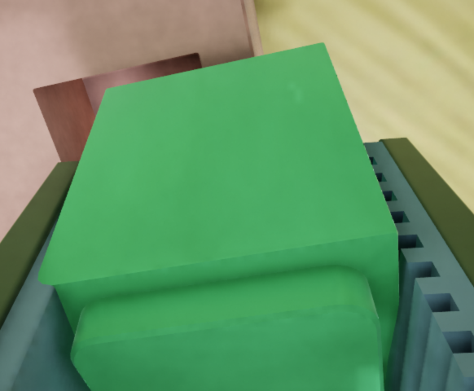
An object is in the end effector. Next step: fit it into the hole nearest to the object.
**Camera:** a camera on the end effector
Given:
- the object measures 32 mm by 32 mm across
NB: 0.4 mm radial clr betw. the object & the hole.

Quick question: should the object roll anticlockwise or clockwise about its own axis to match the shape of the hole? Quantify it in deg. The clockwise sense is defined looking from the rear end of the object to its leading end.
anticlockwise, 1°
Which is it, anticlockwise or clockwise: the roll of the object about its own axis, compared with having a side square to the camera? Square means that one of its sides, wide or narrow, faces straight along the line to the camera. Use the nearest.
anticlockwise
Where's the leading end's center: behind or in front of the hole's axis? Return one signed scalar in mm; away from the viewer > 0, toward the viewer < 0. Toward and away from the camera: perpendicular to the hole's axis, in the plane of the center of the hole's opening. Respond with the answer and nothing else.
-12.9
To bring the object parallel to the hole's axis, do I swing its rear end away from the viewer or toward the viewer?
toward
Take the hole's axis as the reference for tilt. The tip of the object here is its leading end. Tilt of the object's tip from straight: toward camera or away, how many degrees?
Toward, 9°
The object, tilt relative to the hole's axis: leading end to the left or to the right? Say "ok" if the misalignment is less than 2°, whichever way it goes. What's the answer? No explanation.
left
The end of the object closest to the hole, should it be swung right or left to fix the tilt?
It should be swung right.
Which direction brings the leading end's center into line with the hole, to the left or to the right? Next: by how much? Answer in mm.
left, 16.4 mm
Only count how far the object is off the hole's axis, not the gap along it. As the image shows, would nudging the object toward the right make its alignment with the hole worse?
Yes
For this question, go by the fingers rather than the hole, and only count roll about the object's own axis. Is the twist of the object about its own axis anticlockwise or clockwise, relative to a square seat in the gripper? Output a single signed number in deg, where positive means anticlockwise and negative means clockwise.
8
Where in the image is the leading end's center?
(233, 156)
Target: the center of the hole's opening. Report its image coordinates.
(138, 151)
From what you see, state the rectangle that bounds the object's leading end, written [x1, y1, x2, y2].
[105, 41, 342, 242]
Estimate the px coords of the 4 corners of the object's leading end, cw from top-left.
(105, 88), (324, 41), (342, 213), (166, 242)
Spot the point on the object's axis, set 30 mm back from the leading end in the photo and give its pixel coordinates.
(238, 302)
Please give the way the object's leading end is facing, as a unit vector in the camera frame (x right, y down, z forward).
[0.02, -0.62, 0.78]
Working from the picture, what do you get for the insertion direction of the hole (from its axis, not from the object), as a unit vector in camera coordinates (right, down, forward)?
[0.09, -0.47, 0.88]
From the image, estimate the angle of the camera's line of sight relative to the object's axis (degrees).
34°
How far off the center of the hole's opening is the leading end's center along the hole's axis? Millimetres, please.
17.2 mm
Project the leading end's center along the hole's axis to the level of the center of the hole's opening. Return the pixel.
(237, 119)
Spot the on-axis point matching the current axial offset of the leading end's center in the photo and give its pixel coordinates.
(118, 191)
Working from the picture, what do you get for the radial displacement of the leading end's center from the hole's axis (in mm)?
20.8 mm
